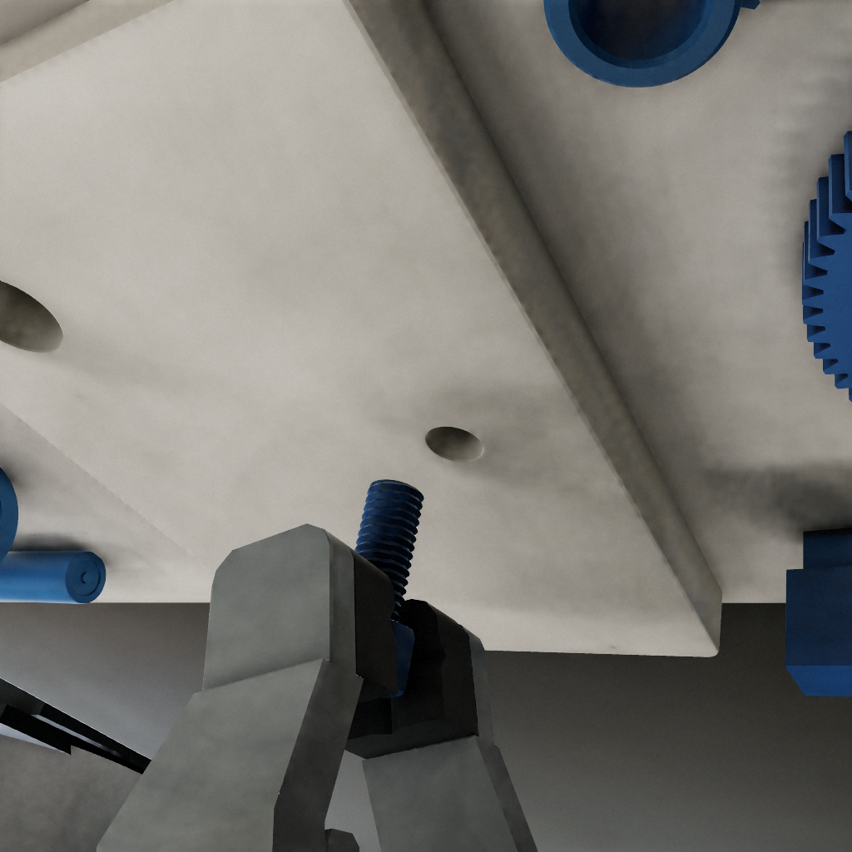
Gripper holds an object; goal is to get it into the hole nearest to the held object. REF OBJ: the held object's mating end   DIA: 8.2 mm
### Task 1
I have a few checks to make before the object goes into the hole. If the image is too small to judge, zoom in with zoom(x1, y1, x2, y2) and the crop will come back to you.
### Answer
zoom(250, 360, 580, 690)
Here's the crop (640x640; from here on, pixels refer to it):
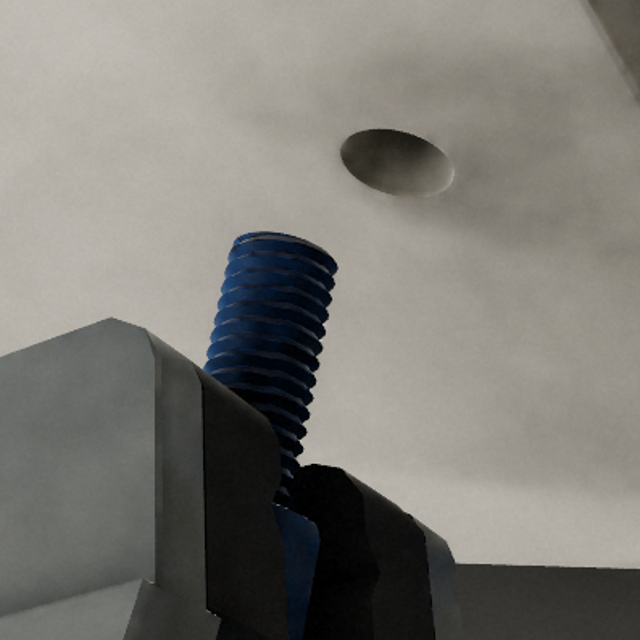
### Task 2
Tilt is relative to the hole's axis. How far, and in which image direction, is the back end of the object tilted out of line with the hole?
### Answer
5° to the right
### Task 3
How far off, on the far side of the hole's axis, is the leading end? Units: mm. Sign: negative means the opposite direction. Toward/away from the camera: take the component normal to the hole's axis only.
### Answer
-4
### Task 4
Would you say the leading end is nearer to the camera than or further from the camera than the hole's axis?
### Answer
nearer
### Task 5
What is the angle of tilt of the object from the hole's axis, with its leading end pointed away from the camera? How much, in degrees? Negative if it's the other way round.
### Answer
-6
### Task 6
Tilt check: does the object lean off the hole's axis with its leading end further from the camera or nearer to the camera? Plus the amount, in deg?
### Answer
6° nearer
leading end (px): [284, 253]
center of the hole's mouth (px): [396, 166]
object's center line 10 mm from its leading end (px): [258, 378]
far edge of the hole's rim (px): [386, 194]
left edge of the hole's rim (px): [342, 150]
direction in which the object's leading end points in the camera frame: [0.17, -0.86, 0.47]
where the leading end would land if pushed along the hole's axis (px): [327, 116]
